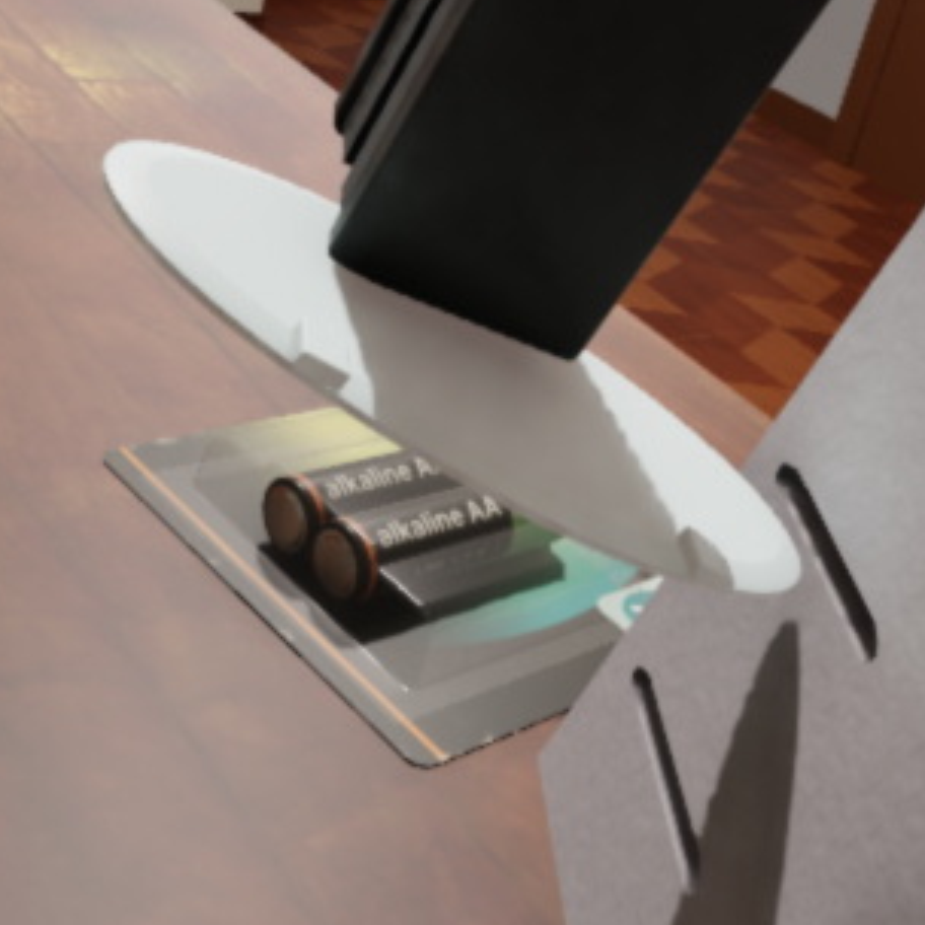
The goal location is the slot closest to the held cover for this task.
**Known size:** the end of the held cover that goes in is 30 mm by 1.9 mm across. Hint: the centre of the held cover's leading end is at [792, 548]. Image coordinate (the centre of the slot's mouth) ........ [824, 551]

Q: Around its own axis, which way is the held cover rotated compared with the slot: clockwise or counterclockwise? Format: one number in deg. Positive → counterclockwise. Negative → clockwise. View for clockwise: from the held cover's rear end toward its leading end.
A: -1
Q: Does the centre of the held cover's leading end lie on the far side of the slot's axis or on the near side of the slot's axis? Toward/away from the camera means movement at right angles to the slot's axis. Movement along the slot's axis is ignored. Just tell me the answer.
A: Far side
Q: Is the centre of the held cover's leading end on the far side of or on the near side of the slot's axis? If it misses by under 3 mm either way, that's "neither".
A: neither
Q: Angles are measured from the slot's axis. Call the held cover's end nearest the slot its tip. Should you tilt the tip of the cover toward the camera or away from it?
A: toward
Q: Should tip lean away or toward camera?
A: toward
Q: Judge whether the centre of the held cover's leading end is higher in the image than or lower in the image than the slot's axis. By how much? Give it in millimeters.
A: Lower, 0.9 mm
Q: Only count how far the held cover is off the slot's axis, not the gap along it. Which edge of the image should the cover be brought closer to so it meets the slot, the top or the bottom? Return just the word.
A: top
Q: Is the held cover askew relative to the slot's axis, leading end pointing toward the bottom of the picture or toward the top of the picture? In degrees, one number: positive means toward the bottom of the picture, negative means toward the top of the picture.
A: 4
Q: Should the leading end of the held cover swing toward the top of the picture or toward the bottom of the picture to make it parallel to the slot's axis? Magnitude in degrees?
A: Up, 4°
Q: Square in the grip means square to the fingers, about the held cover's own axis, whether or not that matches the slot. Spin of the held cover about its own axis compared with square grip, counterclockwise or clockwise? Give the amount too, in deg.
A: Counterclockwise, 6°
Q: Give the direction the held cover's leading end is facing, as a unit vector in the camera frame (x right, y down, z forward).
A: [0.76, 0.48, 0.44]
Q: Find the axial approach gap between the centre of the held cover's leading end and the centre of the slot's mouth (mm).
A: 1.8 mm
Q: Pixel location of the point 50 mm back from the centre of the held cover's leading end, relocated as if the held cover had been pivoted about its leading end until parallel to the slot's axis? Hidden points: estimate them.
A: [296, 321]
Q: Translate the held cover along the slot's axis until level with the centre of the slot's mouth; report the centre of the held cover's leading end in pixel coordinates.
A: [808, 555]
